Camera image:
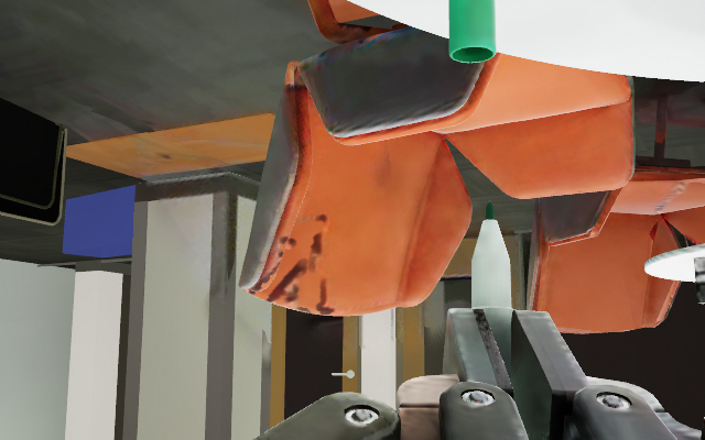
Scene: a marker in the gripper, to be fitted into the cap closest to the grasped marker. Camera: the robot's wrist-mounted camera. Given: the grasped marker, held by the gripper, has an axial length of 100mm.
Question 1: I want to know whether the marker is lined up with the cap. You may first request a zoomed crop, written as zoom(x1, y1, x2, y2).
zoom(325, 0, 705, 380)
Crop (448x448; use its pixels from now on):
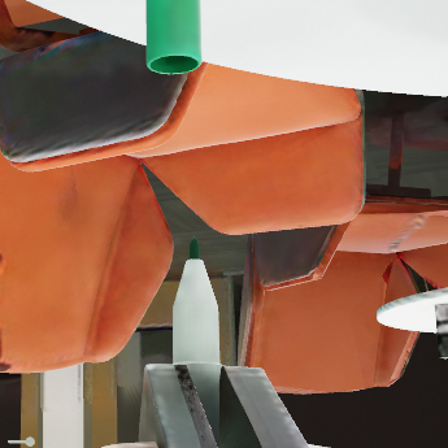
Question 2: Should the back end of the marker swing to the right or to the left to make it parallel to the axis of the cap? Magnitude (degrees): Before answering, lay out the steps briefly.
Leading end at (194, 234)
20 mm back along its center line: (195, 339)
If it were straight, that would be at (195, 340)
The difference has a component of 0.1 px to the left
At about 5.5 px/mm, that's 0.1 / 5.5 = 0.0 mm
Its back end leans asin(0.0 / 20) = 0° that way
=> 0 deg
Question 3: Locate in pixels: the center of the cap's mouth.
(174, 64)
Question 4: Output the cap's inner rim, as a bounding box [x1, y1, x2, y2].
[150, 55, 198, 73]
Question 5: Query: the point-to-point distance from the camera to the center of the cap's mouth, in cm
19.2 cm
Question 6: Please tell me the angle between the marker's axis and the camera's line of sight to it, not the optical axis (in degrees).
75
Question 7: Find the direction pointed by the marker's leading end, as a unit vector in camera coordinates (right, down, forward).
[0.02, -0.97, 0.24]
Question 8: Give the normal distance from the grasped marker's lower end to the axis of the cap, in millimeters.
3.3
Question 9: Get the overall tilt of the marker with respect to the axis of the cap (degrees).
4
